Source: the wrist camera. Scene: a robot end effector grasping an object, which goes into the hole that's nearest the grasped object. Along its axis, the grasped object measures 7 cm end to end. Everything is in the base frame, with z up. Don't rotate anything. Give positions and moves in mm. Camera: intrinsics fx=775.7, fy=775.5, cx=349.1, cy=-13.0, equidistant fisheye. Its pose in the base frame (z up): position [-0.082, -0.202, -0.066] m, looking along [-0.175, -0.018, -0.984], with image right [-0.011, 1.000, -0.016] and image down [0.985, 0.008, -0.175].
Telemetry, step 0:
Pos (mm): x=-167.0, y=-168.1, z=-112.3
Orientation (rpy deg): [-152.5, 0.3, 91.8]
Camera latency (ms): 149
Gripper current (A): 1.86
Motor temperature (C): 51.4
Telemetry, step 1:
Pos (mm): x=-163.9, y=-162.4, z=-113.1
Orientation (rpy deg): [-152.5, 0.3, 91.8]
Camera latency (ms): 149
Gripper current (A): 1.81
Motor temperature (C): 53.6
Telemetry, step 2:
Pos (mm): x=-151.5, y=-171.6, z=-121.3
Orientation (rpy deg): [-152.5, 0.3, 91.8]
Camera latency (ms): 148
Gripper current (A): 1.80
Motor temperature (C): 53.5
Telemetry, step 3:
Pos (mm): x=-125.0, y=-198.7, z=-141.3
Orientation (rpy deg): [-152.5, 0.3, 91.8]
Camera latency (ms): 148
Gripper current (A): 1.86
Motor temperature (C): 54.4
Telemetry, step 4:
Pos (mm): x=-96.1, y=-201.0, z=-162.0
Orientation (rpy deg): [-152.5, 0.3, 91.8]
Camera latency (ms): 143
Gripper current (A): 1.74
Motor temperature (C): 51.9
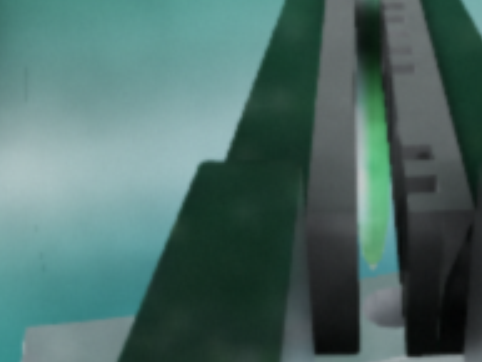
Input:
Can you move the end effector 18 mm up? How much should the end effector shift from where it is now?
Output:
x=0.0, y=0.0, z=18.0
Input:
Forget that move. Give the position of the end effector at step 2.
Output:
x=-151.5, y=-171.6, z=-121.3
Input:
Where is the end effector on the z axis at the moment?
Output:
-162.0 mm
